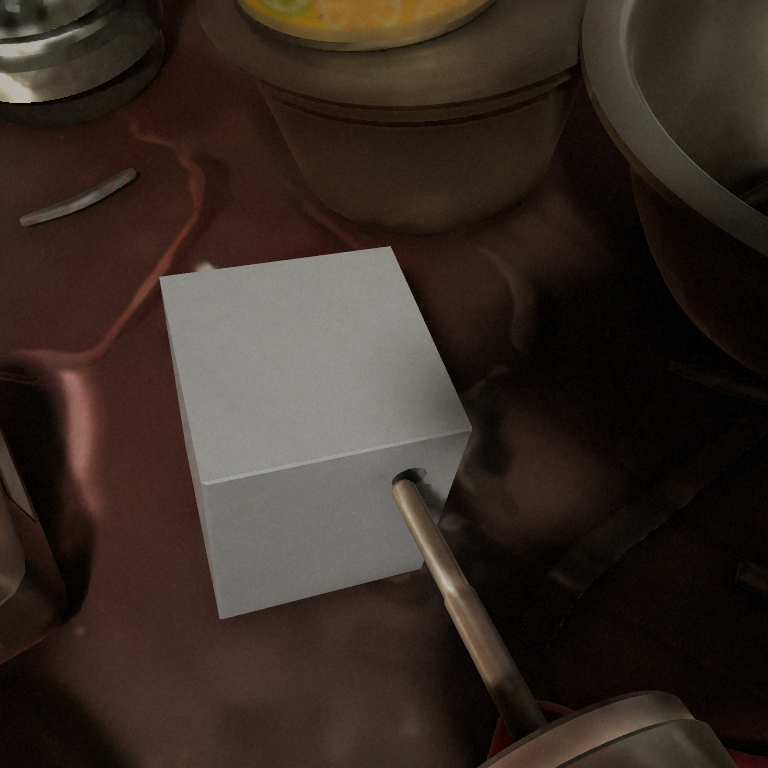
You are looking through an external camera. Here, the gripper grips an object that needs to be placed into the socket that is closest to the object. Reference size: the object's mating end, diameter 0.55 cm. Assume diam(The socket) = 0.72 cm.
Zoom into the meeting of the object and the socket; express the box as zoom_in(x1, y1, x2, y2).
zoom_in(280, 370, 530, 620)
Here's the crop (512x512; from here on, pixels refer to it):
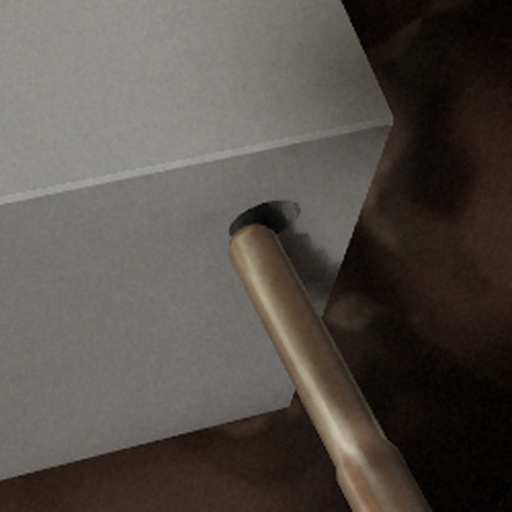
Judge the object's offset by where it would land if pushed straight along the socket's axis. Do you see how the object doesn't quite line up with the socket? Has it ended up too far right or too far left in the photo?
It's ended up too far left.
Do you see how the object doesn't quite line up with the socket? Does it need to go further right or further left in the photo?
It needs to go further right.
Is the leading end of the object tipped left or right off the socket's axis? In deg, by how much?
Left, 6°
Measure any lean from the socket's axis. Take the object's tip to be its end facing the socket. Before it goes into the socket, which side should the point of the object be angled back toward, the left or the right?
It should be angled back toward the right.
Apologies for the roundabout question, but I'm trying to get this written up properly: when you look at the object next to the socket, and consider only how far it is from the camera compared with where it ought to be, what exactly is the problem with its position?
It's too close to the camera
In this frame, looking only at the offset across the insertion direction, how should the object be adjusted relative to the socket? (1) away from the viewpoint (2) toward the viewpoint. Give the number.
1
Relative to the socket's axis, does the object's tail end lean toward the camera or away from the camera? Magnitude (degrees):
Toward, 8°
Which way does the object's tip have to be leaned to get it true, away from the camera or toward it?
Toward
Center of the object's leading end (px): (248, 238)
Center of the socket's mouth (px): (264, 221)
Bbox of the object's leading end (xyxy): [223, 220, 272, 256]
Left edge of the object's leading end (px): (224, 250)
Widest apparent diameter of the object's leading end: 53 px
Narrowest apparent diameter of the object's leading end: 30 px
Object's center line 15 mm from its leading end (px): (317, 368)
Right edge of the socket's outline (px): (300, 207)
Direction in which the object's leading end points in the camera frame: [-0.38, -0.65, 0.66]
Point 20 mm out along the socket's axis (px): (336, 410)
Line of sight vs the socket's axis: 64°
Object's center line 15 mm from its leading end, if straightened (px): (302, 386)
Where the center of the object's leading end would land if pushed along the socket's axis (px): (233, 199)
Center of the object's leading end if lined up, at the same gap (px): (279, 259)
